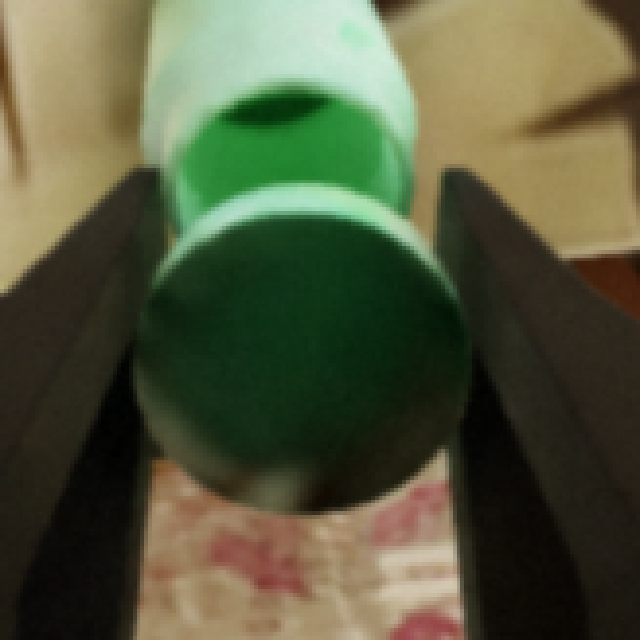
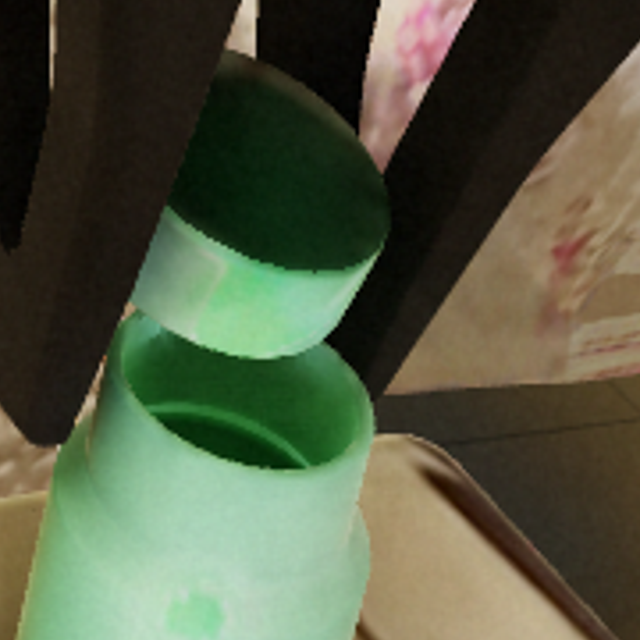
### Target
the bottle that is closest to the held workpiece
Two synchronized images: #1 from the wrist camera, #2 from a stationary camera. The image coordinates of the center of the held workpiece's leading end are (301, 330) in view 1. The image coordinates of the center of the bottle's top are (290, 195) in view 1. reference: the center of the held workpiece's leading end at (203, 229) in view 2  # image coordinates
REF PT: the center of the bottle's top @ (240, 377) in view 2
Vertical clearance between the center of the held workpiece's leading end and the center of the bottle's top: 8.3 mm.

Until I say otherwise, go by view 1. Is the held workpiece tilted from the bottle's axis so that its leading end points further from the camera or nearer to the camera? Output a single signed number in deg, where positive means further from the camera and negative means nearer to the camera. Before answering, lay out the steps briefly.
Leading end at (301, 330)
10 mm back along its center line: (302, 370)
If it were straight, that would be at (312, 395)
The difference has a component of 23.8 px nearer to the camera
At about 8.69 px/mm, that's 23.8 / 8.69 = 2.7 mm
Its tail end leans asin(2.7 / 10) = 16° that way, so its leading end points further from the camera
Answer: 16
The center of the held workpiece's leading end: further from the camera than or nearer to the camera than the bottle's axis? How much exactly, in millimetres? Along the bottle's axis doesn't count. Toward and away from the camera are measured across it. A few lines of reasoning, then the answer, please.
View 1: leading end at (301, 330), bottle at (290, 195)
View 2: leading end at (203, 229), bottle at (240, 377)
Let g be the gap along the axis, d the offset away from view 1's camera, and s the offset to the right in view 1
s ≈ -1.1 mm
In view 1 it looks 13.0 mm out along the axis: 0.49 g + 0.87 d + 0.01 s = 13.0
In view 2 it looks 11.3 mm out along the axis: 0.84 g + 0.38 d - 0.39 s = 11.3
Solving: g = 8.3 mm, d = 10.3 mm
Answer: 10.3 mm further
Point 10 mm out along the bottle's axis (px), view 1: (299, 249)
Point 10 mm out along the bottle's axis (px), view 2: (264, 277)
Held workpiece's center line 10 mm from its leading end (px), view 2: (245, 151)
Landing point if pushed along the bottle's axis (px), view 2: (186, 306)
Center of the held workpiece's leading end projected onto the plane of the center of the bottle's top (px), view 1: (293, 282)
